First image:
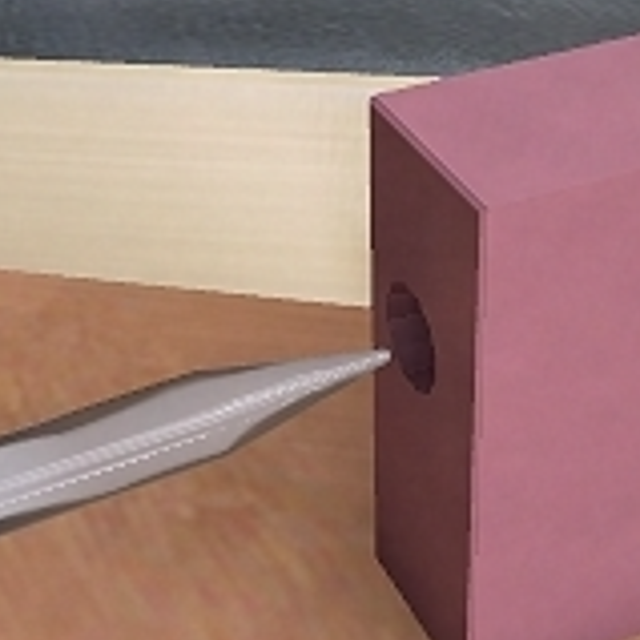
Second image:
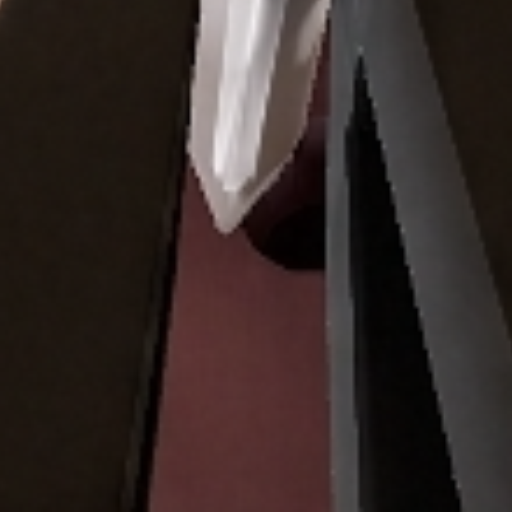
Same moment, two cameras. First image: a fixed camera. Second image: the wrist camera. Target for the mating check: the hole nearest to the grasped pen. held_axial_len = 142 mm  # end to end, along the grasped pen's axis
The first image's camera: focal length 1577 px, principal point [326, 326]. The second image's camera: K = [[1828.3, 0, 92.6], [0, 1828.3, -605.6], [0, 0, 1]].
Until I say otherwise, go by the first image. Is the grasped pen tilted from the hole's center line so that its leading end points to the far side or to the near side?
near side

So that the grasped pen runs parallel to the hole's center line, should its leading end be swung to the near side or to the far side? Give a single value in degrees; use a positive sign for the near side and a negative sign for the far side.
-13.6

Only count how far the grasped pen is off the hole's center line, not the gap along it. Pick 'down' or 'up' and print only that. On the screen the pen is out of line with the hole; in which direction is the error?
down

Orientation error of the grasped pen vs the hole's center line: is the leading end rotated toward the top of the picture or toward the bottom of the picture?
up

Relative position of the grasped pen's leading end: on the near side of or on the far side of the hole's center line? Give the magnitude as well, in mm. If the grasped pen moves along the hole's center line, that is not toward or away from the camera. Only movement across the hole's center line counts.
6.3 mm to the near side

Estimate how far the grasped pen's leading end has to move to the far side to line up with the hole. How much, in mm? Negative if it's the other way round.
6.3
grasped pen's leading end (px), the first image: [388, 354]
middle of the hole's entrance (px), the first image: [410, 338]
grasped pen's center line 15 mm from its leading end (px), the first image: [223, 410]
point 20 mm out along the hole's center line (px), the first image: [203, 395]
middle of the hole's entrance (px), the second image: [306, 192]
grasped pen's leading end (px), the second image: [225, 226]
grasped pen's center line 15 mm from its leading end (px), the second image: [240, 120]
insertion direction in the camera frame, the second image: [0.14, 0.61, 0.78]
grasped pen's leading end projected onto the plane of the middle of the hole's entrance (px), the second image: [231, 243]
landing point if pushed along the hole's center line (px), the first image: [437, 340]

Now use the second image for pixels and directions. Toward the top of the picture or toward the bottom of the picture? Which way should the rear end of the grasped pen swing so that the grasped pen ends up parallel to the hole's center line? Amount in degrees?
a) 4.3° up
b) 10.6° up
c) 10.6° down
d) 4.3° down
c

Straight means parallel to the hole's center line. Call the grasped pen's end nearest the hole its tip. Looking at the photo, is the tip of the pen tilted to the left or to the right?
To the left.
